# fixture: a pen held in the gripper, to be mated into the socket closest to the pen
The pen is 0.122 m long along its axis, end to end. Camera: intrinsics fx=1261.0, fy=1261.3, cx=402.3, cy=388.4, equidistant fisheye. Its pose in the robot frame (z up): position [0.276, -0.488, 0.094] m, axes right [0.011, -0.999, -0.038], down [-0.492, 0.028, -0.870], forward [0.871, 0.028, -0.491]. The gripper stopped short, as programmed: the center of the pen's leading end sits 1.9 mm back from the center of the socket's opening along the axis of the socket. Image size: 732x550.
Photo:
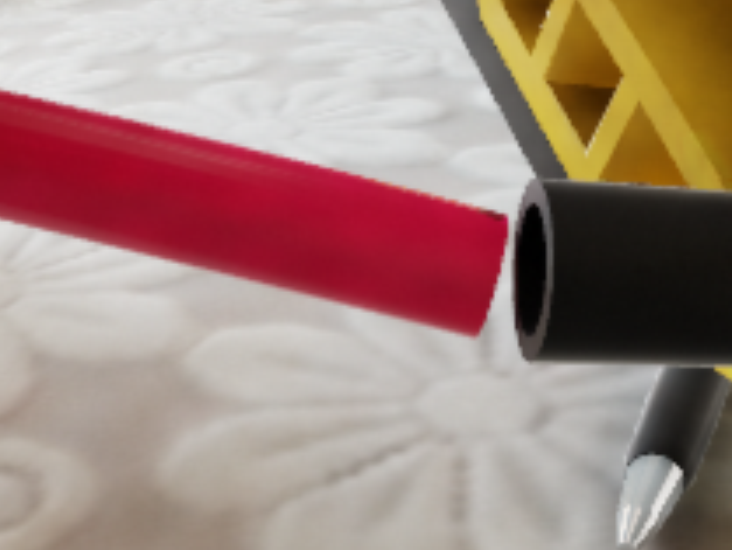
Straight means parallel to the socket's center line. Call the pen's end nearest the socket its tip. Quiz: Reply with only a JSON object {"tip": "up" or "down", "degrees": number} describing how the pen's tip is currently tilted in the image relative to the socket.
{"tip": "down", "degrees": 13}
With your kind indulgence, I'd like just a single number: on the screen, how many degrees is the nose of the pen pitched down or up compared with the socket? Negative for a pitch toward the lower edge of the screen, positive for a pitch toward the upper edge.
-13°
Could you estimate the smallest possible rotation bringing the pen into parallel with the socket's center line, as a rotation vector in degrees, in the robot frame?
[-10, -2, 9]
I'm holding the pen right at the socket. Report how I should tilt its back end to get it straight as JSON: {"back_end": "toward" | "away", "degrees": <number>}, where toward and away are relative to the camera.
{"back_end": "toward", "degrees": 4}
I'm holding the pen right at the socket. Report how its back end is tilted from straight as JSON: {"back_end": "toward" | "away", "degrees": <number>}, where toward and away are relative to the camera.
{"back_end": "away", "degrees": 4}
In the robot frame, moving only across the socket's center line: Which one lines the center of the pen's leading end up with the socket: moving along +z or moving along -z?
+z
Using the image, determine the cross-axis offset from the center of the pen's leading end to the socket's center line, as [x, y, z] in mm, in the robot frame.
[-1.7, -0.3, 1.3]
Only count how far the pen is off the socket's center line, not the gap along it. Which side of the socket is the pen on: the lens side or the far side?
the far side
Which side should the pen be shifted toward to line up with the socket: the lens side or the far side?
the lens side
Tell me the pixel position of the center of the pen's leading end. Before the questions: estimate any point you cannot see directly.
x=491, y=276
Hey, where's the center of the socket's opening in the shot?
x=530, y=270
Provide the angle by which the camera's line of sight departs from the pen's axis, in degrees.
83
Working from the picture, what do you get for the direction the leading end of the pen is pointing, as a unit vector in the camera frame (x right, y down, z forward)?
[0.97, 0.24, 0.07]
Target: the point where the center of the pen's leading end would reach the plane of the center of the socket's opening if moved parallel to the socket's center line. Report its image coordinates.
x=522, y=278
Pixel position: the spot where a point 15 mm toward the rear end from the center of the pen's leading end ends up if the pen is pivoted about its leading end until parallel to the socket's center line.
x=233, y=269
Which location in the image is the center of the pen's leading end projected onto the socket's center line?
x=498, y=269
